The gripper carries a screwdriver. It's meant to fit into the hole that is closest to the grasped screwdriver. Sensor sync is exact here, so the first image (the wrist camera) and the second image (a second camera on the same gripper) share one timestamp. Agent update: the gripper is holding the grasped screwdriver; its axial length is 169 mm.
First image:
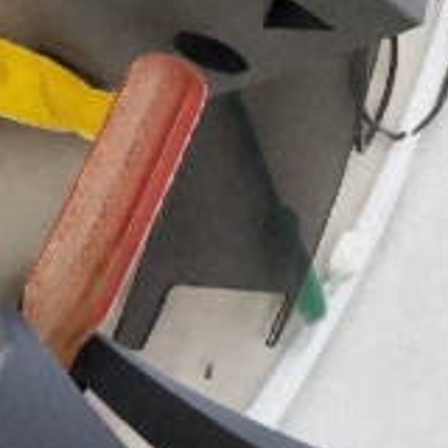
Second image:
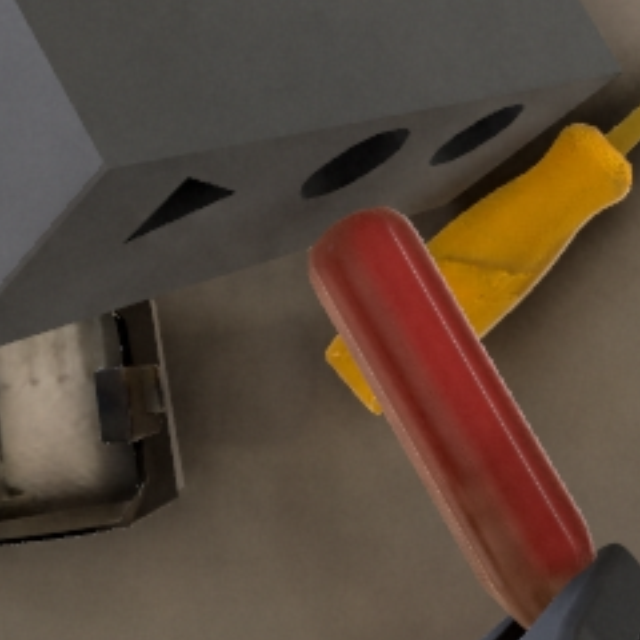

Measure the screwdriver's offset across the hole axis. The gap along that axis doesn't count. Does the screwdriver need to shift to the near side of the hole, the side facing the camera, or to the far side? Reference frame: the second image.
near
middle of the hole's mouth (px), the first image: [209, 54]
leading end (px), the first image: [177, 61]
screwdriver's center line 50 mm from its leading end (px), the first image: [82, 268]
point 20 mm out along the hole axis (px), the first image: [175, 131]
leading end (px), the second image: [343, 220]
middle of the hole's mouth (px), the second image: [354, 164]
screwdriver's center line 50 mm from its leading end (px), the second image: [510, 511]
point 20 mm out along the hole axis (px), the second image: [421, 280]
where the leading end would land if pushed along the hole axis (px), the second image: [324, 188]
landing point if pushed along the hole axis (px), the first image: [187, 39]
